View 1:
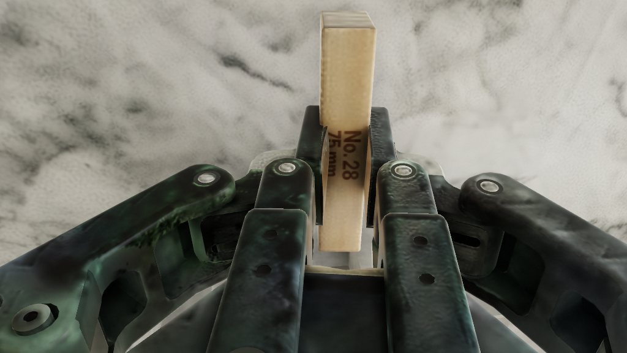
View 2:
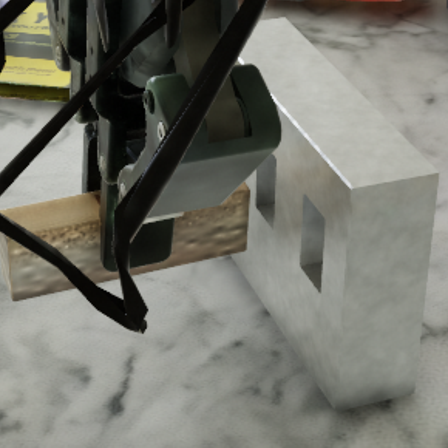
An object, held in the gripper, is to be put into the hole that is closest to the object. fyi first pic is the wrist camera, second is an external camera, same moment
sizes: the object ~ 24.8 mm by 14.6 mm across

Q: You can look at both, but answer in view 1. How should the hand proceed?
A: Twist the object 8 degrees anticlockwise, as seen from its tail end. Move the object 8.2 mm toward the viewer. Then slide it straight in.
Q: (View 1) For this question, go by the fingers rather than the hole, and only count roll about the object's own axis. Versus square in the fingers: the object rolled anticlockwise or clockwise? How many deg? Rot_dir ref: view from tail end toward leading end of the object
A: 4 degrees anticlockwise
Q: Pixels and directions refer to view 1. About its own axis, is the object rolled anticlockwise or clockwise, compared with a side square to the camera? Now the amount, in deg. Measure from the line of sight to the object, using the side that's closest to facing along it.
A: 4 degrees anticlockwise
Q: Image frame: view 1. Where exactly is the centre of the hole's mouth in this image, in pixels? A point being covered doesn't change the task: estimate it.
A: (336, 261)
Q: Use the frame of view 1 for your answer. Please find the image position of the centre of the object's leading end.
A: (337, 230)
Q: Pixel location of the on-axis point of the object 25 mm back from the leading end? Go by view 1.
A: (339, 171)
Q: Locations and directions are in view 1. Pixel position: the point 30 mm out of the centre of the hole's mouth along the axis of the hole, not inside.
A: (340, 192)
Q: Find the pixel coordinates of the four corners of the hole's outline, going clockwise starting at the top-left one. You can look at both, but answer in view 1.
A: (310, 240), (350, 237), (366, 285), (321, 289)
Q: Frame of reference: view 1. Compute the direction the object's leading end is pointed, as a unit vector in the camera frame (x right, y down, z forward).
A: [-0.01, 0.86, 0.50]
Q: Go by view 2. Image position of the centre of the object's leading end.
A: (241, 207)
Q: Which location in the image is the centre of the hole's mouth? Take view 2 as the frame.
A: (265, 183)
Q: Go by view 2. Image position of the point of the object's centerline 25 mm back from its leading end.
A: (164, 223)
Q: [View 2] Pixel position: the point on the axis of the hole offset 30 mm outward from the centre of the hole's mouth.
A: (173, 199)
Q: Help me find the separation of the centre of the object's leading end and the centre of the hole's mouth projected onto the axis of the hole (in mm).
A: 7.5
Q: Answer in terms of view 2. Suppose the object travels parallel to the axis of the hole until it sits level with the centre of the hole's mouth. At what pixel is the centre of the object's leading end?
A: (263, 203)
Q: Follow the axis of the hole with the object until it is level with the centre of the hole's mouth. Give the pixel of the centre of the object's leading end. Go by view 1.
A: (336, 246)
